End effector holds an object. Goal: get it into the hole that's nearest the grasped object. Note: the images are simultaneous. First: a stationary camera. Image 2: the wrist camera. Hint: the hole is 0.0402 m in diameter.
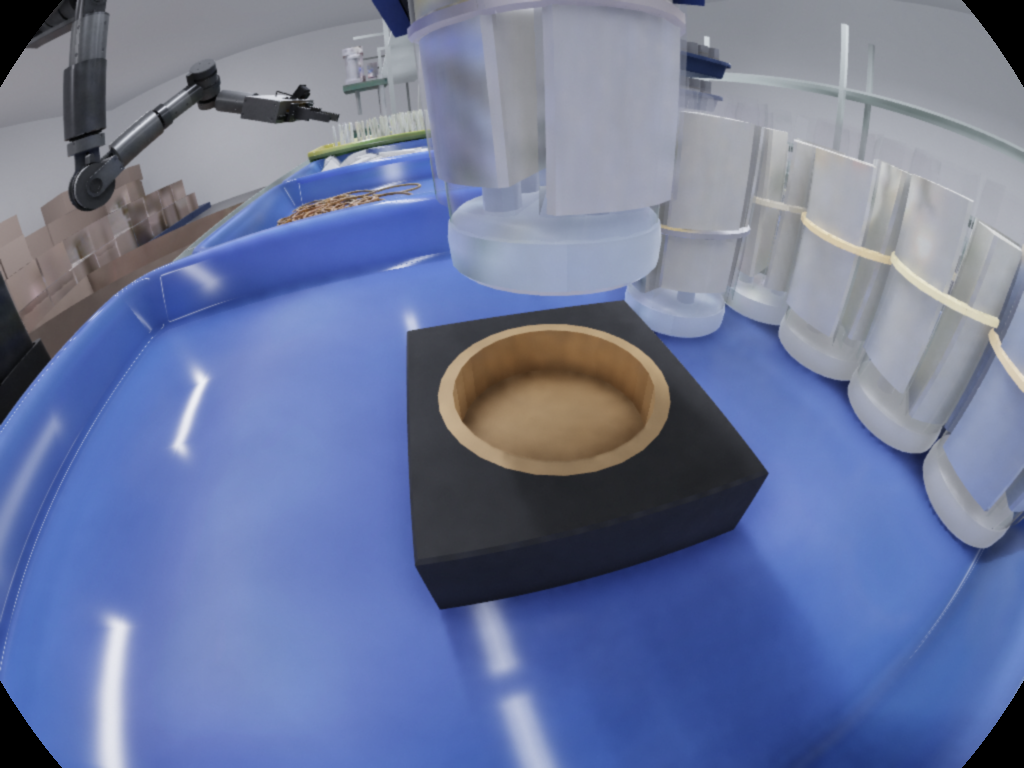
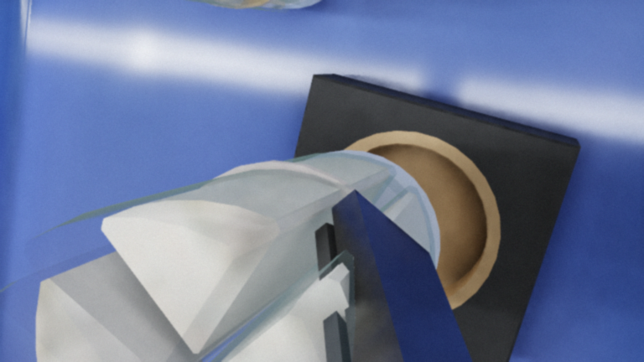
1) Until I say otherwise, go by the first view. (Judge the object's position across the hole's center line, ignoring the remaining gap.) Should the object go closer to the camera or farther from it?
Closer

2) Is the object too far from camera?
Yes

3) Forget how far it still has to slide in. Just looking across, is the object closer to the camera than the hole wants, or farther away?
farther away
